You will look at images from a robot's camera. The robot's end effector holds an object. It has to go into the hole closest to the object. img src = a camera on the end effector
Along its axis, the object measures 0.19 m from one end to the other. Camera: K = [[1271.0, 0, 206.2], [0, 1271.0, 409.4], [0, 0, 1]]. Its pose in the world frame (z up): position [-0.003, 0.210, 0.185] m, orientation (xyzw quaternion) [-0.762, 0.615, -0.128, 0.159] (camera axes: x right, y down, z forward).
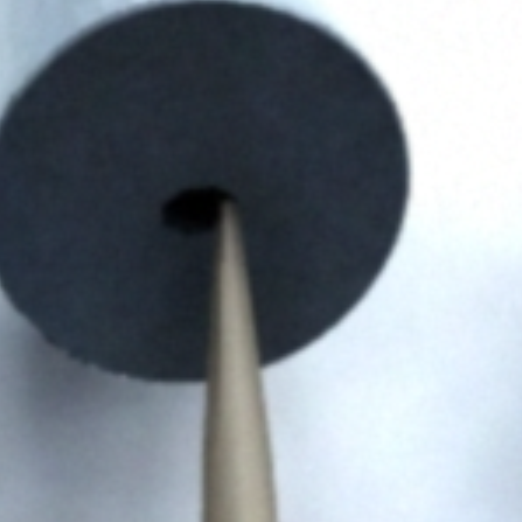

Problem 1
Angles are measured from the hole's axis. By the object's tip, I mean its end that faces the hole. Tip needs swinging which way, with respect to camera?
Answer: Away from the camera.

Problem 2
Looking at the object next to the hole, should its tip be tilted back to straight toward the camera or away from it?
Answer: Its tip should be tilted back away from the camera.
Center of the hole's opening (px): (199,210)
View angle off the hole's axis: 30°
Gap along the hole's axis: 2.1 mm

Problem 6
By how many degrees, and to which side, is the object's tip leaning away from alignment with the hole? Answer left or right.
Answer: 9 degrees, right

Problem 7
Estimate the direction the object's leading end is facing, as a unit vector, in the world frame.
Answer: [0.89, 0.20, -0.40]
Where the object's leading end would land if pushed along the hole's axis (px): (224,202)

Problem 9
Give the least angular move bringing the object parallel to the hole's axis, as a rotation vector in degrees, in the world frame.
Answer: [2, 6, 7]
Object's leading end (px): (227,212)
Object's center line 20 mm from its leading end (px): (232,340)
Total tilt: 10°
